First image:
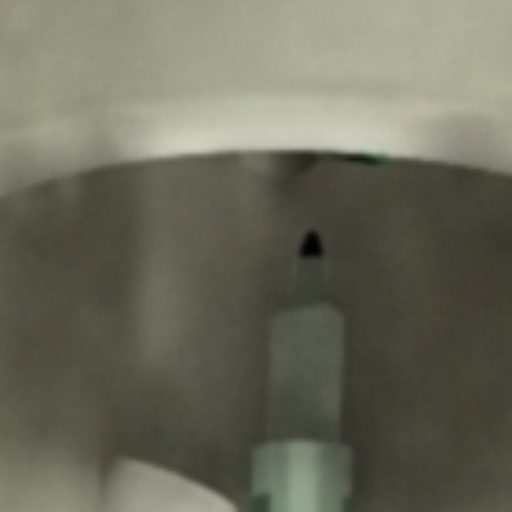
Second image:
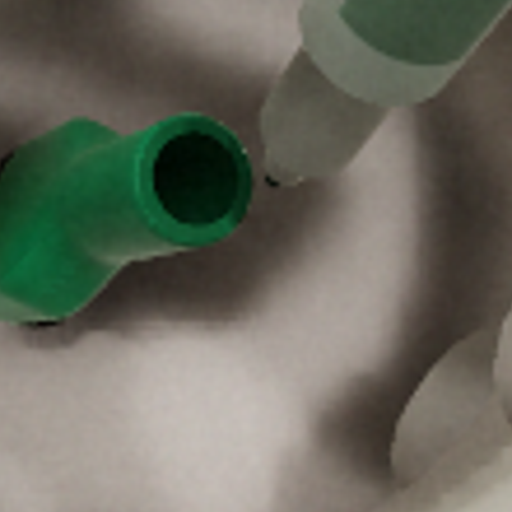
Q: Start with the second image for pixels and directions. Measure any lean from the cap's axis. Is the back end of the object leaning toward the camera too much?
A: Yes
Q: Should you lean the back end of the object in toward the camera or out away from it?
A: away
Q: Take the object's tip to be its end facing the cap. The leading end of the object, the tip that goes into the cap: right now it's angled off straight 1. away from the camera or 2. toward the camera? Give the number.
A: 1
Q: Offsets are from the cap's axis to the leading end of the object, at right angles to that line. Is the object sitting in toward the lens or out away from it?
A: out
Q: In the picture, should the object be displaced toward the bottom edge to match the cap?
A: No
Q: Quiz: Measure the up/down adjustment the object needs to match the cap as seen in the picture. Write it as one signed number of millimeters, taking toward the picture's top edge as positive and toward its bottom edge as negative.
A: +1.8 mm
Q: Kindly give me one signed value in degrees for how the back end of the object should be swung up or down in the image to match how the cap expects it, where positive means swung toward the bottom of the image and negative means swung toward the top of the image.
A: +19°
